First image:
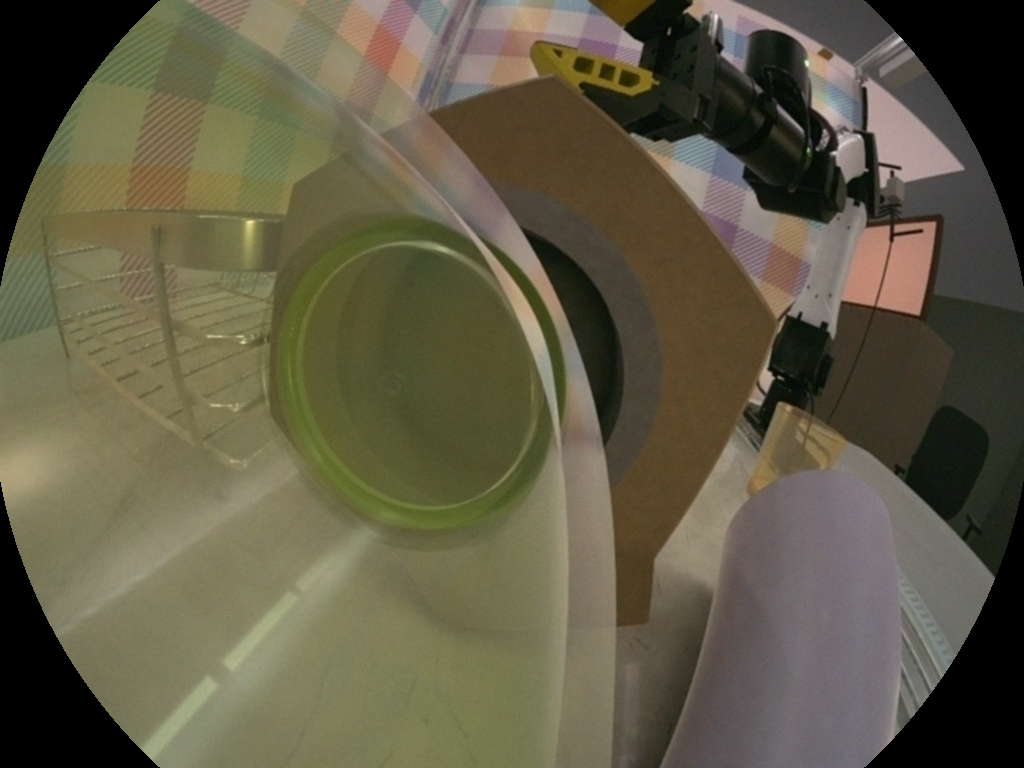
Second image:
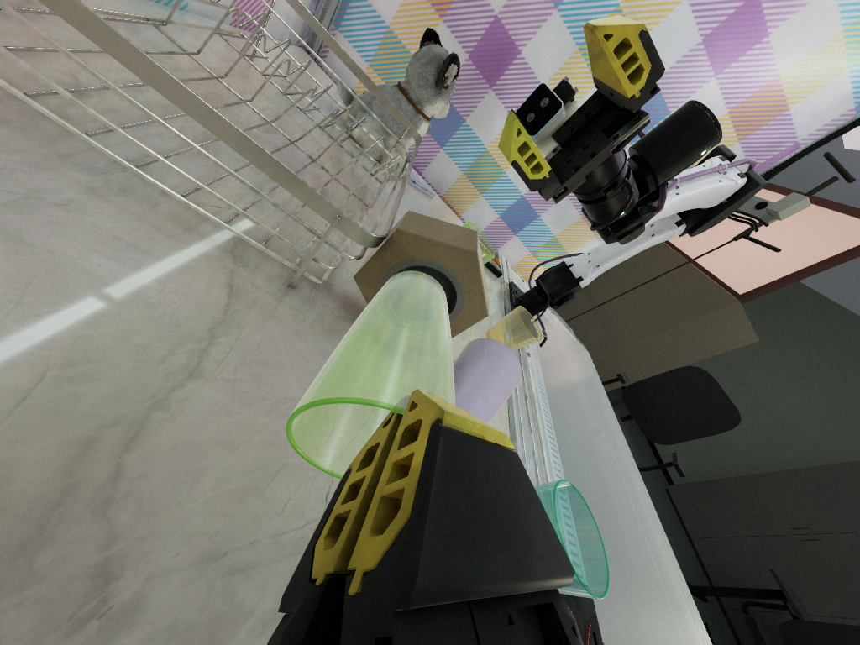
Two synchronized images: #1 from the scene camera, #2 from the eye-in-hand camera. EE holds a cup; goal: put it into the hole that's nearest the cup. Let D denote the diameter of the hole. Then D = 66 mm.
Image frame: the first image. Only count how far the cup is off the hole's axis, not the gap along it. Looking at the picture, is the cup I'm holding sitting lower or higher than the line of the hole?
higher

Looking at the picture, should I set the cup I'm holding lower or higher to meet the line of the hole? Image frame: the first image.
lower

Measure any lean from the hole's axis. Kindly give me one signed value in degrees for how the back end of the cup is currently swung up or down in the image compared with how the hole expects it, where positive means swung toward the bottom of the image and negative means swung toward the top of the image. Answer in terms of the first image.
-4°

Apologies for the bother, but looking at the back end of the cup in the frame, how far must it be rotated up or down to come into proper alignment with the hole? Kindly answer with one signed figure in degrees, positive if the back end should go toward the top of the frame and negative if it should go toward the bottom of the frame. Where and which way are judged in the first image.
-4°

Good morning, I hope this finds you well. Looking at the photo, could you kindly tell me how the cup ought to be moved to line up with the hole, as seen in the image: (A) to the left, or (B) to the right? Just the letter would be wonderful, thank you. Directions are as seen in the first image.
B

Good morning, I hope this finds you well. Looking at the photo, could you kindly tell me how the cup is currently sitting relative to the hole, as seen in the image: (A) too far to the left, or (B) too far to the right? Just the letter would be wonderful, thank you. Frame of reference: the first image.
A

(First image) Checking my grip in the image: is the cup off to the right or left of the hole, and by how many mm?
Left, 6.7 mm
